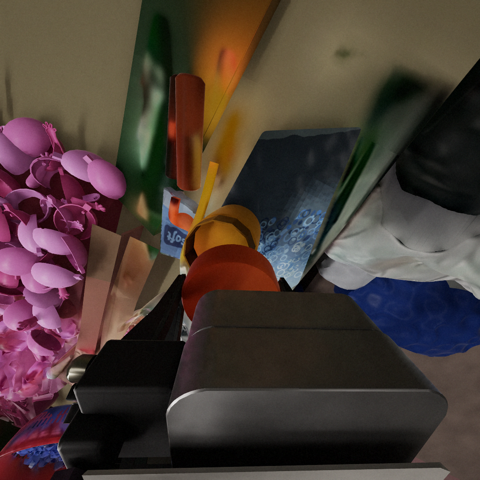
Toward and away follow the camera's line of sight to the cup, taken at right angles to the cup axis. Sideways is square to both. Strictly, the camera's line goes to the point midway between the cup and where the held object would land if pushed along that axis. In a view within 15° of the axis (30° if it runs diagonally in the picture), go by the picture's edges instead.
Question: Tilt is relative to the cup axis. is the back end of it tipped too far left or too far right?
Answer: right
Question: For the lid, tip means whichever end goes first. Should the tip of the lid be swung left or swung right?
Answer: It should be swung right.
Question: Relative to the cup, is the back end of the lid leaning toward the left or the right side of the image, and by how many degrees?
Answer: Toward the right side, 12 degrees
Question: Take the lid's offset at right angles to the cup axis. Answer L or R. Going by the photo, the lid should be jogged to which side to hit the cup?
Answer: L
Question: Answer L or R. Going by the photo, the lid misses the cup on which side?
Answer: R
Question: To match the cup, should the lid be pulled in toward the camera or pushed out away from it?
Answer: Pulled in
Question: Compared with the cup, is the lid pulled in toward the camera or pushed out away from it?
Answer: Pushed out
